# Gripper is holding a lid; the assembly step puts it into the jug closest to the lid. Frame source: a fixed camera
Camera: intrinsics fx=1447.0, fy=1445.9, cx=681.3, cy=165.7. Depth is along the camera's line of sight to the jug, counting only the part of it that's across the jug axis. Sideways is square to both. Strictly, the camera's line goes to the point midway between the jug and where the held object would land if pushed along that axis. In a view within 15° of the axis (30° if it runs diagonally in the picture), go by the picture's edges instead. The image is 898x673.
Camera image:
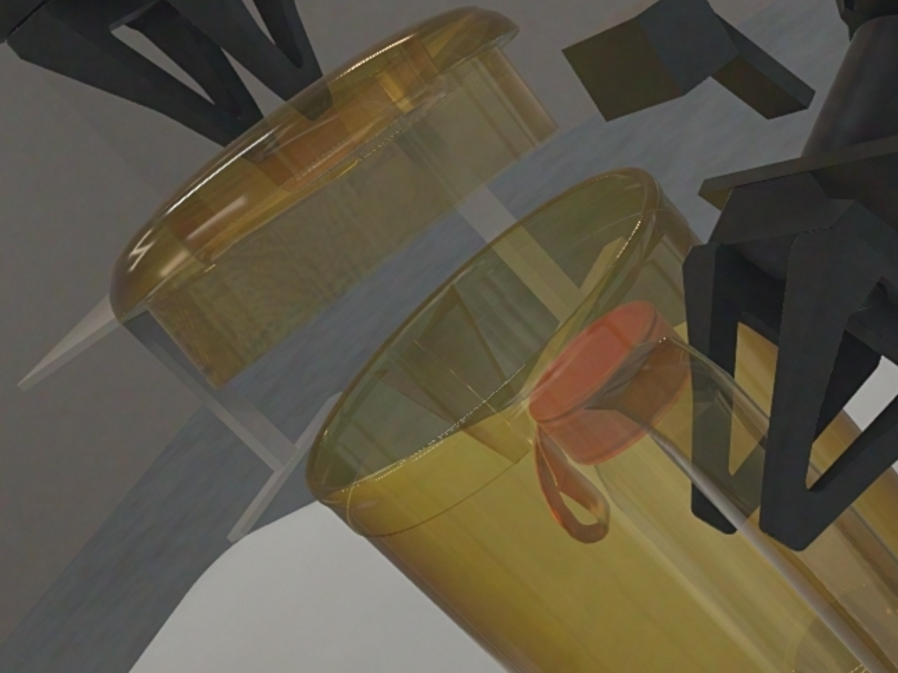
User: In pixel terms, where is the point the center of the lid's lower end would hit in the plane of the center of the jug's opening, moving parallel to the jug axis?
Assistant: (470, 337)
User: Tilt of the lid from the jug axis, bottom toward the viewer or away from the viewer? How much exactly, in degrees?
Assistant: Toward, 10°
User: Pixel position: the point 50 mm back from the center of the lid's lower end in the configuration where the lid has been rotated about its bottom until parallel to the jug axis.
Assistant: (281, 137)
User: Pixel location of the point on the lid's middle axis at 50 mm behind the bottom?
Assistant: (292, 128)
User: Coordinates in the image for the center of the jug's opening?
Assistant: (476, 319)
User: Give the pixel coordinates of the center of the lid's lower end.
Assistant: (392, 254)
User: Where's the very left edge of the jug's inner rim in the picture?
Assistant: (310, 475)
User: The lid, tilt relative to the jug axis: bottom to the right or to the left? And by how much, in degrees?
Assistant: Left, 5°
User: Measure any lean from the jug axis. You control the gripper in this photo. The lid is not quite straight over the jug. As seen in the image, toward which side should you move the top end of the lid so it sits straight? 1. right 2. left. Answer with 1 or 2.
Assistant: 2
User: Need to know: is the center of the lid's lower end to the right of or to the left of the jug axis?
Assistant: Left
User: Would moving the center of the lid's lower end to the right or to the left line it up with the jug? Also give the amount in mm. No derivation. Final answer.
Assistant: Right, 5.4 mm
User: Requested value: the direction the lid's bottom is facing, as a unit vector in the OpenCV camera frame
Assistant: [0.60, 0.79, 0.09]
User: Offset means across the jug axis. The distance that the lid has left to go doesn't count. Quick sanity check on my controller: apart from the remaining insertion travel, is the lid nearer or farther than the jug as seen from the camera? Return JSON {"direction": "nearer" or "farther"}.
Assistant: {"direction": "nearer"}
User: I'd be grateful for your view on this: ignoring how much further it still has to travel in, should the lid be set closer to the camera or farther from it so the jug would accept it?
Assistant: farther
